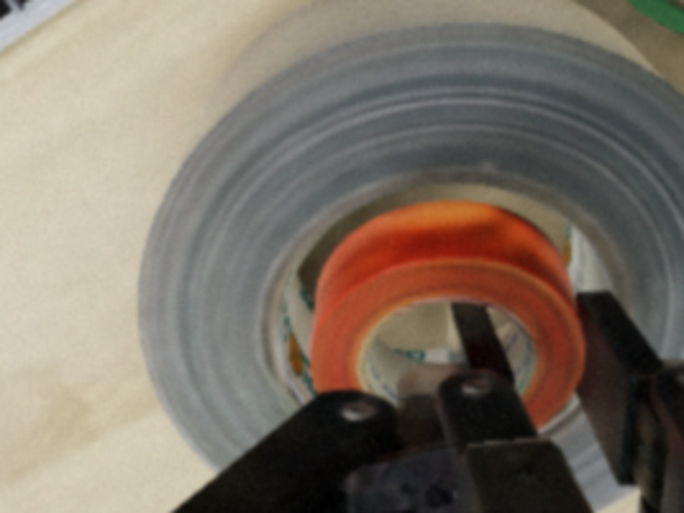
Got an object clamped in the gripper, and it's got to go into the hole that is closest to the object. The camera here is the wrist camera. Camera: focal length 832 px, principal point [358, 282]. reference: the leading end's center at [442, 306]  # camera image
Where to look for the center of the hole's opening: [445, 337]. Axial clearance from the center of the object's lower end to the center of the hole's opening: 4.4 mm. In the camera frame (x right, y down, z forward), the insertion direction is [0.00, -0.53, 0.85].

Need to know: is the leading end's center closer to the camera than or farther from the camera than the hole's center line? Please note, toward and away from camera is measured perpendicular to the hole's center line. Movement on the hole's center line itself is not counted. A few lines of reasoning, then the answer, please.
Leading end at [442, 306], hole at [445, 337]
Gap along the axis ≈ 4.4 mm
Pushed straight in, it lands at [440, 295]
Its miss has a component of 42.3 px closer to the camera
Scale that way ≈ 3.73 px/mm
Offset = 42.3 / 3.73 = 11.3 mm
Answer: closer
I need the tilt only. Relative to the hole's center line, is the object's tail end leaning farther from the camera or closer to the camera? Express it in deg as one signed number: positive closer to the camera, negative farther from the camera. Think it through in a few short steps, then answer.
Leading end at [442, 306]
10 mm back along its center line: [446, 337]
If it were straight, that would be at [446, 333]
The difference has a component of 3.8 px farther from the camera
At about 4.0 px/mm, that's 3.8 / 4.0 = 1.0 mm
Its tail end leans asin(1.0 / 10) = 6° that way, so its leading end points closer to the camera
Answer: -6
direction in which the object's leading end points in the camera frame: [0.00, -0.61, 0.79]
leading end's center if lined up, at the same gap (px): [447, 348]
